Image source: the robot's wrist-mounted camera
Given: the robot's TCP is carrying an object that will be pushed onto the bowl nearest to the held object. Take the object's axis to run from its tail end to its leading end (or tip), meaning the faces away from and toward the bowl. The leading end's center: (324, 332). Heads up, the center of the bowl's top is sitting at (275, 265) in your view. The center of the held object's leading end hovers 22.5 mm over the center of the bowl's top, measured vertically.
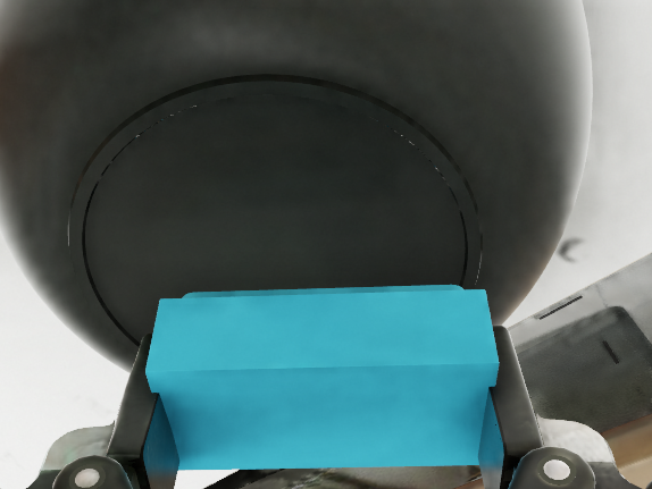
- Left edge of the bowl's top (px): (60, 259)
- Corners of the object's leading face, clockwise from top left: (178, 291), (467, 282), (458, 369), (198, 375)
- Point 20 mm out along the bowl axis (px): (271, 324)
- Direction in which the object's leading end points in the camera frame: [0.02, -0.72, 0.69]
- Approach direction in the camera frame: [0.01, -0.69, 0.72]
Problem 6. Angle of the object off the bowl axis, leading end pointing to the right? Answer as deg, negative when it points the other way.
0
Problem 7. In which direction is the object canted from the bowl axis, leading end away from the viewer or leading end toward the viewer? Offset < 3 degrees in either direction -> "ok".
ok
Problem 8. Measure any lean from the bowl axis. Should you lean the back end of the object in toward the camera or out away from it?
toward
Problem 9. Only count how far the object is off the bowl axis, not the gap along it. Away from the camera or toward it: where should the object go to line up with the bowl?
Away from it
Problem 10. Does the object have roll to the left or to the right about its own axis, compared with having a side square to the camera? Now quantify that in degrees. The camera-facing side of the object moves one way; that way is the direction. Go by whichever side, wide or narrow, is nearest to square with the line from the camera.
3 degrees left
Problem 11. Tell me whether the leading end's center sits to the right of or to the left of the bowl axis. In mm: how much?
11.3 mm right
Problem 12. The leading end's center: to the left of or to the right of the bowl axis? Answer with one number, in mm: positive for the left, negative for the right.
-11.3
